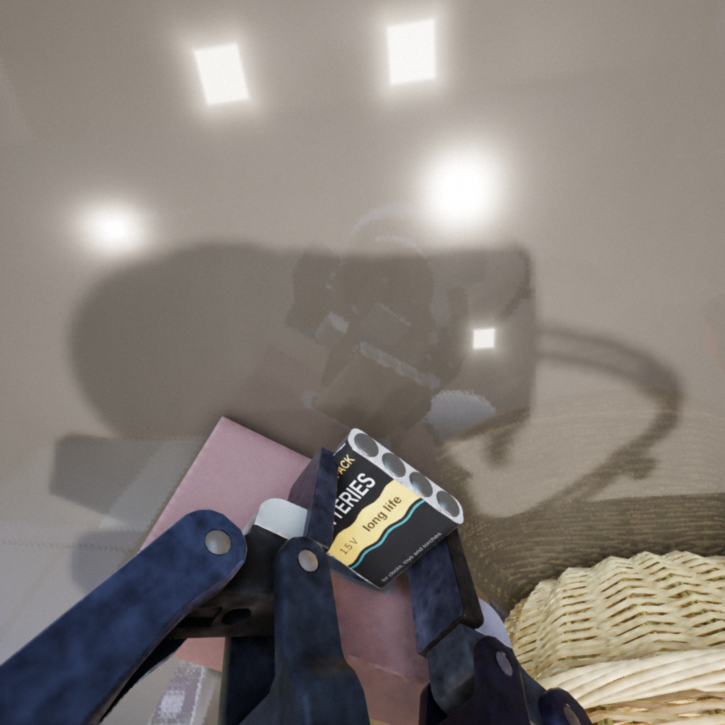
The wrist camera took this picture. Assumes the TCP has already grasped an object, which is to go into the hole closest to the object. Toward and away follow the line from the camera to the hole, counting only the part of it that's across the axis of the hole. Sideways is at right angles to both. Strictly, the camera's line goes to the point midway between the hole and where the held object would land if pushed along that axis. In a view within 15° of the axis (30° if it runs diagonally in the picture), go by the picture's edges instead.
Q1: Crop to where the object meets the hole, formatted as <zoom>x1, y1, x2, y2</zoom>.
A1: <zoom>200, 400, 440, 640</zoom>
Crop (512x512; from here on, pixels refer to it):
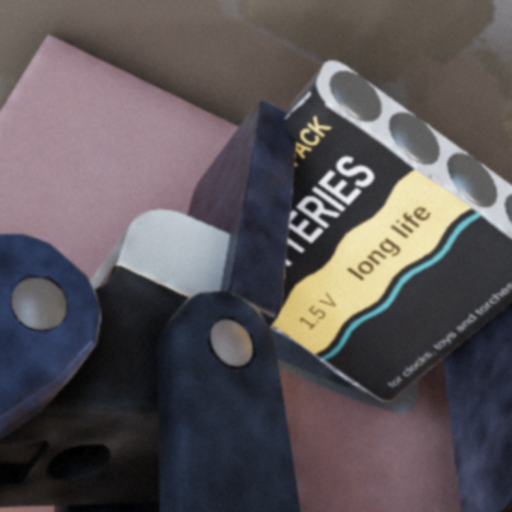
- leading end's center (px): [290, 311]
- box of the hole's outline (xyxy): [147, 240, 391, 406]
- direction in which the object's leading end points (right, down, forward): [-0.56, 0.73, 0.39]
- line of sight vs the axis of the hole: 41.2 degrees
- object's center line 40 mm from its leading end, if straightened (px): [427, 171]
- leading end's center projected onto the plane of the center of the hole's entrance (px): [284, 317]
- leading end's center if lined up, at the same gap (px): [284, 317]
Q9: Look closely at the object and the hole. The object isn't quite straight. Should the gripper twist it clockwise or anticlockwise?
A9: anticlockwise
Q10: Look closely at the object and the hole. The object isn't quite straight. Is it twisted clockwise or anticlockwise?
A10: clockwise
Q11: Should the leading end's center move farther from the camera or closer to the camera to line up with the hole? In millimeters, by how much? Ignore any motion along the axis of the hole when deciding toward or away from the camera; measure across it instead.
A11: closer, 1.7 mm
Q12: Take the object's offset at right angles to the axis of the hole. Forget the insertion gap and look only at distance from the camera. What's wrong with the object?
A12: Too far from the camera.
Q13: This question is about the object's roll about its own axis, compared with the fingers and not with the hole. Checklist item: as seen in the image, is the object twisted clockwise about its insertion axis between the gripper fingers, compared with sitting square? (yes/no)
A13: Yes
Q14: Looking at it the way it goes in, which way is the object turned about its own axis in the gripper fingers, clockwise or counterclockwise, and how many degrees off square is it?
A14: 9.5° clockwise
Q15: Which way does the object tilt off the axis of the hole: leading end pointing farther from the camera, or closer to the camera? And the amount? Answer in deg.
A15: closer, 2.4 degrees
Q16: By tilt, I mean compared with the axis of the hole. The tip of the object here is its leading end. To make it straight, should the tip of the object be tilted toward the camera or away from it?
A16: The tip should be tilted 2.4° away from the camera.
